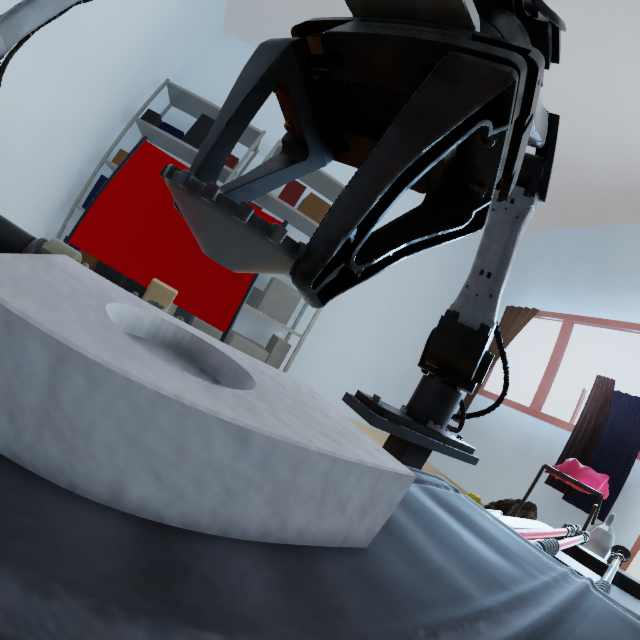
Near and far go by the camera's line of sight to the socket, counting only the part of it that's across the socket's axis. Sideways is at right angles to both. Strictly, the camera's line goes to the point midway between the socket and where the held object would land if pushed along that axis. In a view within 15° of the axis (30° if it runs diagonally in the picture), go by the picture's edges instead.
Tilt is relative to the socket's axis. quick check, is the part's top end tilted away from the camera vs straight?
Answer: no
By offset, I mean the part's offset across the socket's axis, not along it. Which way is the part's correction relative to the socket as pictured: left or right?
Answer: Right
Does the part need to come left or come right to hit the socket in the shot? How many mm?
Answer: Right, 1.6 mm
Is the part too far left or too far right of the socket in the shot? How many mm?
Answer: Left, 1.6 mm
